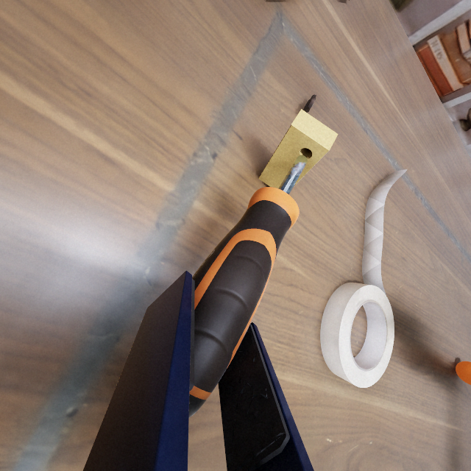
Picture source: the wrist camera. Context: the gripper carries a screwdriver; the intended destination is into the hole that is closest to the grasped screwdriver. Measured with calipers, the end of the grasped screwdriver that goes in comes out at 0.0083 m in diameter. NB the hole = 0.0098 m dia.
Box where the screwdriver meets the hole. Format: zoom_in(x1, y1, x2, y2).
zoom_in(280, 120, 380, 220)
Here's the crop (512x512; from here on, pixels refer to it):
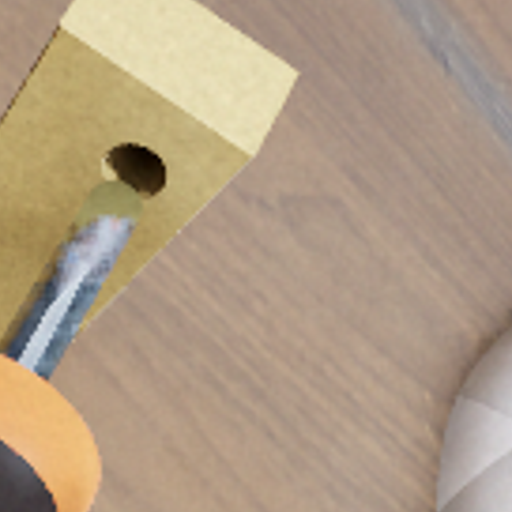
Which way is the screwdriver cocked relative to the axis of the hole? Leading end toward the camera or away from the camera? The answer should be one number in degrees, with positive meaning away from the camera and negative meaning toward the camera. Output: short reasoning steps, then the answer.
Leading end at (115, 204)
30 mm back along its center line: (37, 337)
If it were straight, that would be at (29, 352)
The difference has a component of 15.9 px toward the camera
At about 4.6 px/mm, that's 15.9 / 4.6 = 3.5 mm
Its back end leans asin(3.5 / 30) = 7° that way, so its leading end points away from the camera
Answer: 7
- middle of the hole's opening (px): (134, 171)
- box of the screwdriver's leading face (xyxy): [87, 179, 143, 228]
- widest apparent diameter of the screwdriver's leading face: 57 px
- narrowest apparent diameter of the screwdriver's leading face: 48 px
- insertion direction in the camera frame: [0.50, -0.80, 0.34]
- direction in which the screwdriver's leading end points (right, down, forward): [0.49, -0.75, 0.44]
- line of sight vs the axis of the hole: 44°
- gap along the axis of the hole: 5.2 mm
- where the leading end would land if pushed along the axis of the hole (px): (128, 181)
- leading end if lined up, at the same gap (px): (120, 195)
